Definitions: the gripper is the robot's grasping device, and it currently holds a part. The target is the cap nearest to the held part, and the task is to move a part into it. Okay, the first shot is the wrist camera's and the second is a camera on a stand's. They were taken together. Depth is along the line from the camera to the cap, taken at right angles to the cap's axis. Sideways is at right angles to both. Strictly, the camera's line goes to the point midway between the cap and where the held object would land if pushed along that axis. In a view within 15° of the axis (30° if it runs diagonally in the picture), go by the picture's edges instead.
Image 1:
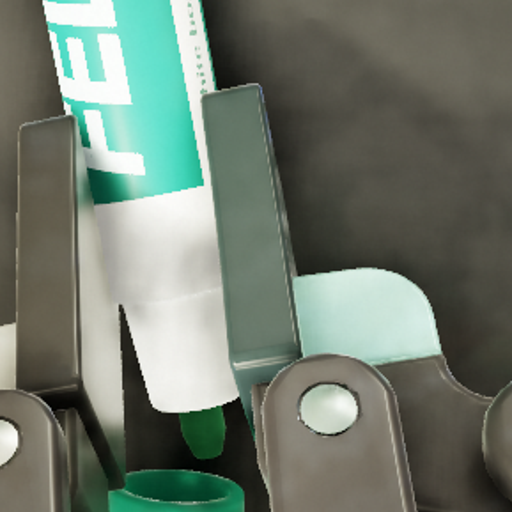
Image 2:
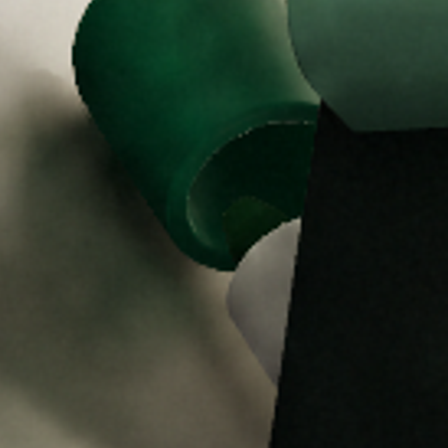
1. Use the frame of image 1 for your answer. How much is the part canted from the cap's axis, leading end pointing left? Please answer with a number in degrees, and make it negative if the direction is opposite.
-13.6

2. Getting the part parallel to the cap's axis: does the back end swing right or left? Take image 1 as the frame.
right

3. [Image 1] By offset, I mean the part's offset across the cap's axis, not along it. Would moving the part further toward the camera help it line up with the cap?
Yes

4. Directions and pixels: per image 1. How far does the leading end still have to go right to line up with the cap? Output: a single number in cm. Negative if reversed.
-0.36

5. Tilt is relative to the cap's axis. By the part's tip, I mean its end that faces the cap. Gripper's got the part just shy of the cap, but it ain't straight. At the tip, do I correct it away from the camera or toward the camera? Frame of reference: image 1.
Toward

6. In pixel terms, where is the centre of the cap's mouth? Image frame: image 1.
[176, 486]

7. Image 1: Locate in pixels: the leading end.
[208, 456]

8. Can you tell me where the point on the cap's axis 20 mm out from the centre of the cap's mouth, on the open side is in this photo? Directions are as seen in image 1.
[185, 319]

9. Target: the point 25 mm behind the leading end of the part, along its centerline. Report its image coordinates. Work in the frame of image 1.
[169, 252]

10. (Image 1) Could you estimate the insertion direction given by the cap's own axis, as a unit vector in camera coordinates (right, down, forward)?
[-0.04, 1.00, 0.07]

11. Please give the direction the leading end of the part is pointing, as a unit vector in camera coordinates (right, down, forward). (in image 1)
[0.20, 0.98, 0.09]

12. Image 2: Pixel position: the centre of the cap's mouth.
[269, 191]

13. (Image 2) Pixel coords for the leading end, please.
[238, 211]

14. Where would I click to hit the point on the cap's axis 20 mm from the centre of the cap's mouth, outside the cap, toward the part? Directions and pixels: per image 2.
[368, 343]

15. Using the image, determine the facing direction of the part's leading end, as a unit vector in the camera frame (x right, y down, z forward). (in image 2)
[-0.55, -0.62, 0.55]

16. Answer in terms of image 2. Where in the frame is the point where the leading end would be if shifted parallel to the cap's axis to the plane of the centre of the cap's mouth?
[222, 186]

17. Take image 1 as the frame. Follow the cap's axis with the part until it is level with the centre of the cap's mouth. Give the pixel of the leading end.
[207, 484]
